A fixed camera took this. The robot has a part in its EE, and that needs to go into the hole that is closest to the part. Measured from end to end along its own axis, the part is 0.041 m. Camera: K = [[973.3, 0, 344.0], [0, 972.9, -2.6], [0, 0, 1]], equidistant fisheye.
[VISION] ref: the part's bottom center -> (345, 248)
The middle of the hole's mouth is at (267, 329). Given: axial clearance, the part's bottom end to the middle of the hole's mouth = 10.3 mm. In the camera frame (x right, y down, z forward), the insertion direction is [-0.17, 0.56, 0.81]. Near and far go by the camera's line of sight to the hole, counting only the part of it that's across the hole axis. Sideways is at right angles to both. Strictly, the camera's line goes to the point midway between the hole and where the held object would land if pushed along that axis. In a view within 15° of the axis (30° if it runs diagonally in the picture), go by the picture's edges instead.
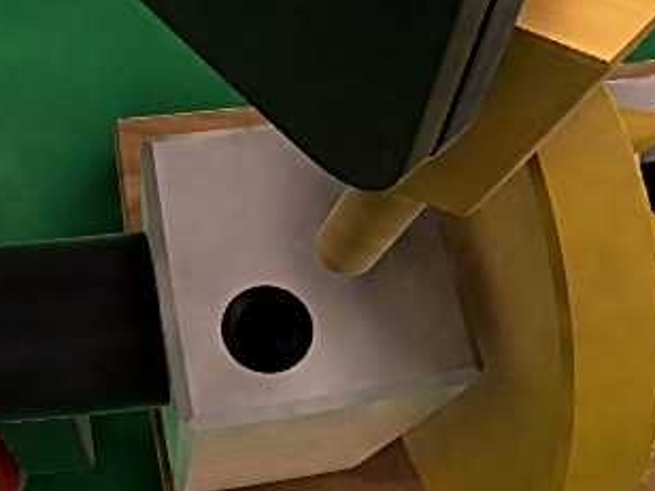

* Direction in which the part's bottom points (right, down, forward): [-0.23, 0.53, 0.82]
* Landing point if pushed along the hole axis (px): (325, 287)
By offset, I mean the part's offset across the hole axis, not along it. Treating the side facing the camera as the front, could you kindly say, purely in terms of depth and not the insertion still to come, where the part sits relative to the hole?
Behind it
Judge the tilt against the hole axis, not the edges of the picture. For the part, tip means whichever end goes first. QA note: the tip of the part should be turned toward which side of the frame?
Right
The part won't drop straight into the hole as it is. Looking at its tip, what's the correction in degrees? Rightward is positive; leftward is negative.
+4°
